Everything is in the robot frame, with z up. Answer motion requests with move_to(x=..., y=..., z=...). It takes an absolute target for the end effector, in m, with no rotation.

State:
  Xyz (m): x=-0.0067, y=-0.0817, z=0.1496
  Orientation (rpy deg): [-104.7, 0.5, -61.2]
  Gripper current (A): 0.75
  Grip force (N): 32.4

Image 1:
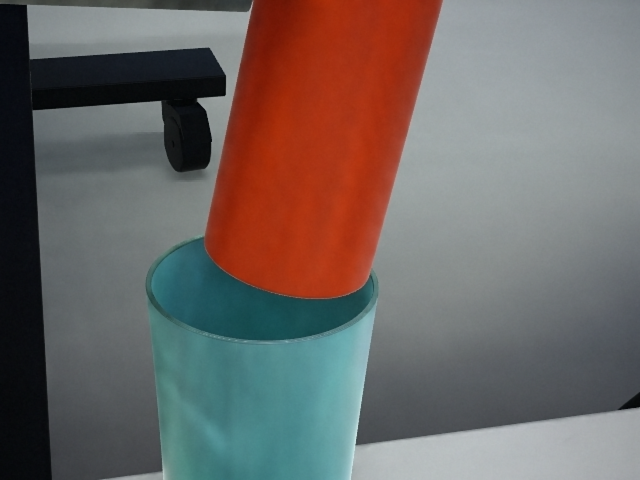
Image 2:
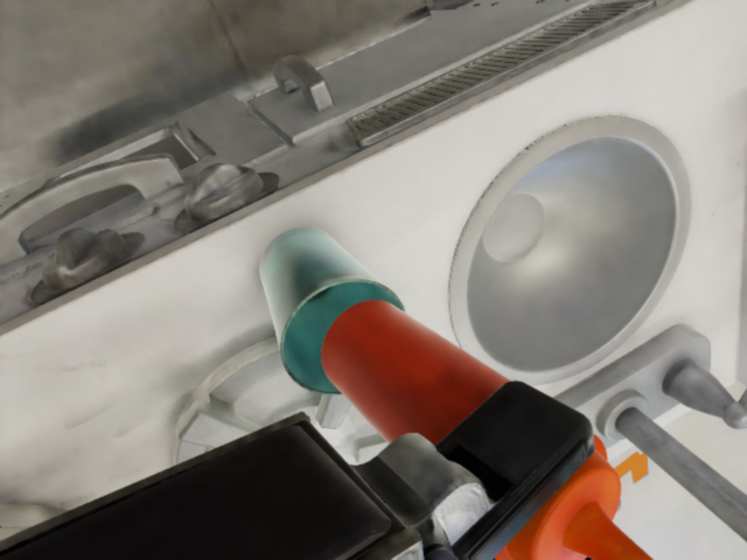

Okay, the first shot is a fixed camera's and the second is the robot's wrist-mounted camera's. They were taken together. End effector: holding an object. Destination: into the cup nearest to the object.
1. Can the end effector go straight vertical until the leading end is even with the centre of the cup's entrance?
move_to(x=-0.0067, y=-0.0817, z=0.1442)

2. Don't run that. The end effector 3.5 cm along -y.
move_to(x=-0.0067, y=-0.1167, z=0.1496)
